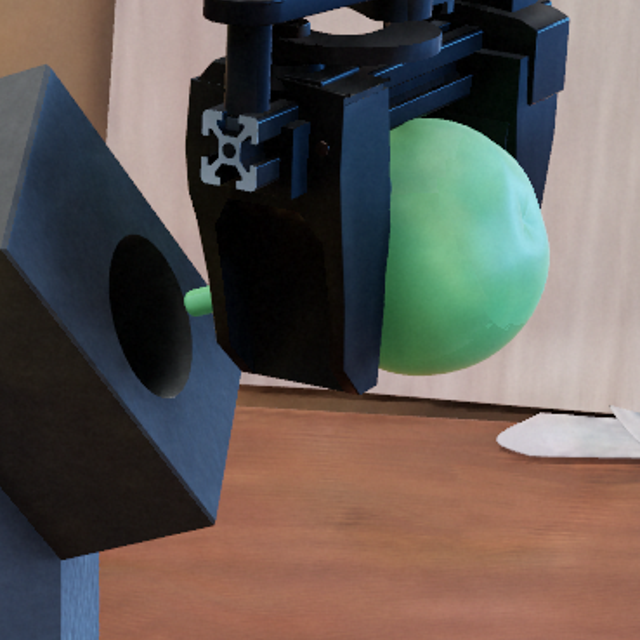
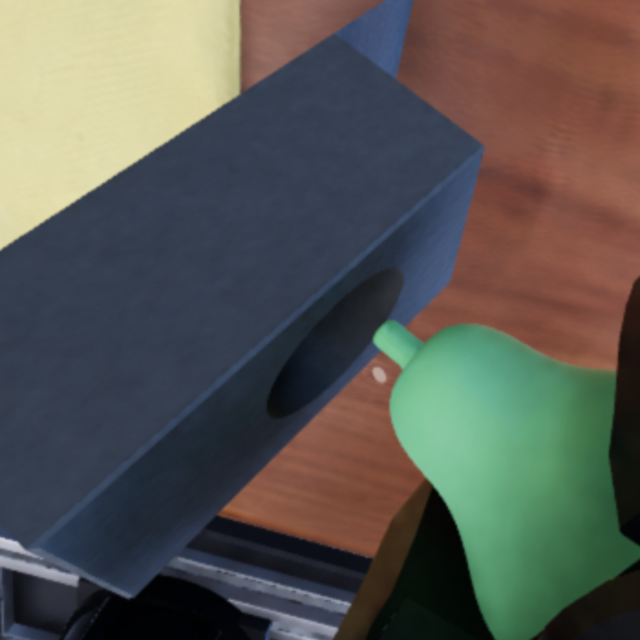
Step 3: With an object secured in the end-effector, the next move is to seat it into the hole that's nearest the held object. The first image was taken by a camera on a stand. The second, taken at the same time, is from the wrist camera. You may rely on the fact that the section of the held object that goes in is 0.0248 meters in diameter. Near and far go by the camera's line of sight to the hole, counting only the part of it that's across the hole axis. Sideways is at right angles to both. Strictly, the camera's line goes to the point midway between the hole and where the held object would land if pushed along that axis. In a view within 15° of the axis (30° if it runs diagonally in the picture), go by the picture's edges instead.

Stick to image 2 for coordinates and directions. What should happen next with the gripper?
Move the object 5 mm down in the image and 3 mm away from the camera. Then push it straight in.
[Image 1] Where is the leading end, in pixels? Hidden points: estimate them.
[188, 304]
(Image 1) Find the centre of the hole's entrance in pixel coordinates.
[151, 316]
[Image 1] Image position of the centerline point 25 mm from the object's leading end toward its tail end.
[324, 270]
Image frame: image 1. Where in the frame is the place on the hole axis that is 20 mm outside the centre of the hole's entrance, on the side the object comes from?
[259, 287]
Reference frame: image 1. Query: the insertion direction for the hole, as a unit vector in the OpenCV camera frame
[-0.87, 0.24, 0.44]
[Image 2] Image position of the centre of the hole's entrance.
[339, 343]
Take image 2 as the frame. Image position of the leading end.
[381, 328]
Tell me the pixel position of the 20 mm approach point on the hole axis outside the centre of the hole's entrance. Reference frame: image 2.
[444, 433]
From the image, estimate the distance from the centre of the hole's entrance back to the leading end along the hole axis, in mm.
4 mm
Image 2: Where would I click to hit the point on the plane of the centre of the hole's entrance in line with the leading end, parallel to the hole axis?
[359, 310]
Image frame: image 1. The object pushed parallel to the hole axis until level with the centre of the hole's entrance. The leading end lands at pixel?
[166, 310]
